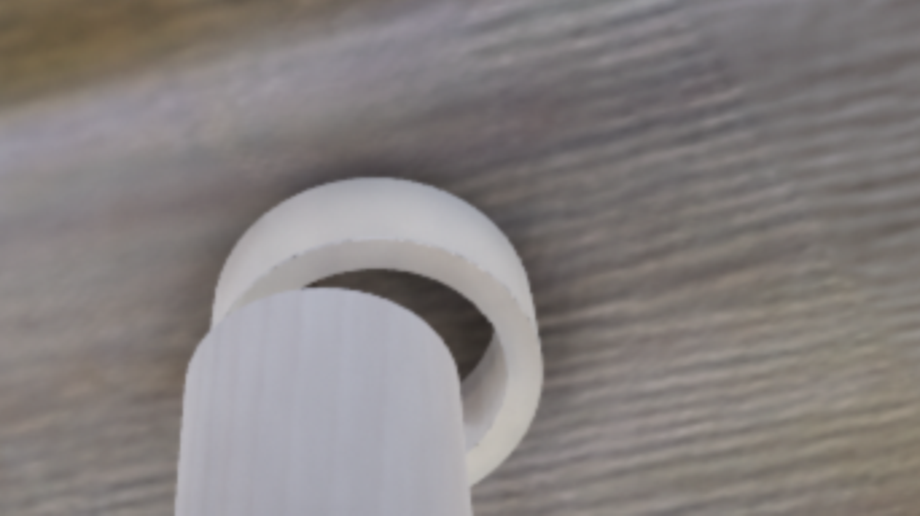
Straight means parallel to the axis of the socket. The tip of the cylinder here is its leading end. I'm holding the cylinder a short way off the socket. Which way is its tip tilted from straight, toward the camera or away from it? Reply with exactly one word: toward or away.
toward

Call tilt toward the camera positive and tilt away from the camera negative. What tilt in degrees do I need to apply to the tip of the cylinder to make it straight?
-7.3°

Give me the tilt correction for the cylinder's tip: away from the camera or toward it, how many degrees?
Away from the camera, 7.3°

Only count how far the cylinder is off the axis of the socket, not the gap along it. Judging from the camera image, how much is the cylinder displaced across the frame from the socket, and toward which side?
6.2 mm toward the left

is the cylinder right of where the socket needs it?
no

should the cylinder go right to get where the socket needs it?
yes

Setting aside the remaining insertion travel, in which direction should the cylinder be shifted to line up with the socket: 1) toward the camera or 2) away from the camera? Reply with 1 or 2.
2
